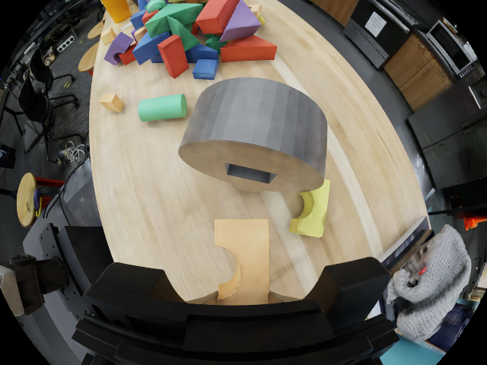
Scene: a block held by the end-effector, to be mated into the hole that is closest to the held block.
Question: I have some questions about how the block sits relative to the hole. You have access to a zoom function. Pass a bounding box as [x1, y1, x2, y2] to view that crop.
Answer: [100, 130, 290, 320]
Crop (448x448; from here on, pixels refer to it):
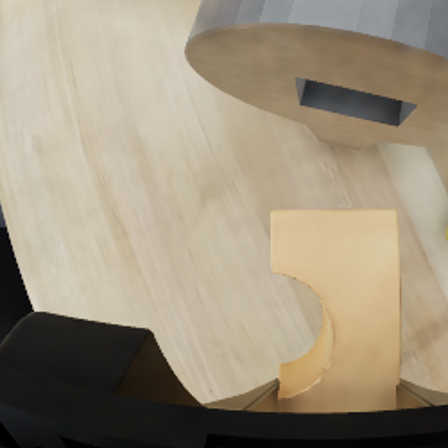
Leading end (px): (329, 209)
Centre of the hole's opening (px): (352, 104)
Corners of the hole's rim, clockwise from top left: (294, 76), (418, 104), (397, 127), (299, 105)
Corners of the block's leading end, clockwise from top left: (269, 209), (399, 207), (375, 209), (273, 210)
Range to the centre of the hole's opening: 15.0 cm
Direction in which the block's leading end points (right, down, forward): [-0.02, -0.98, 0.21]
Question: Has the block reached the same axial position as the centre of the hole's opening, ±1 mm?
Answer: No
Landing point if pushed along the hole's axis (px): (353, 104)
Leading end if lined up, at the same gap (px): (329, 209)
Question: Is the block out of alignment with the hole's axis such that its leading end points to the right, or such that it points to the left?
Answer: Left
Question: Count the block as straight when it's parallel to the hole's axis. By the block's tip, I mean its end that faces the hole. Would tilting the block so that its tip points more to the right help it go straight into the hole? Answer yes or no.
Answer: yes
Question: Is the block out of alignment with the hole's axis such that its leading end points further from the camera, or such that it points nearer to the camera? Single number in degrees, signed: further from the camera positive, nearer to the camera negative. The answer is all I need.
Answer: +0.5
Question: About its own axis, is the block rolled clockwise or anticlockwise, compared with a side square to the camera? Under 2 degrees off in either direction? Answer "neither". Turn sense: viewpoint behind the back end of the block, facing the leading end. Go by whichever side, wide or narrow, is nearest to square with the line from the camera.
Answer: Clockwise
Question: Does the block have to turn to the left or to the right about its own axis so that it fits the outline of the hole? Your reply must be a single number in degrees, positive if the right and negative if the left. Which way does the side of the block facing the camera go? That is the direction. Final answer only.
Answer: -4.5
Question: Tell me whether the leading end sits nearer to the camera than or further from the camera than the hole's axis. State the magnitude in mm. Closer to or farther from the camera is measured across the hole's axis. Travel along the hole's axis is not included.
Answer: Unclear from this view: probably between 5.0 mm nearer and 6.0 mm further. I'd look again from closer, or from another side.
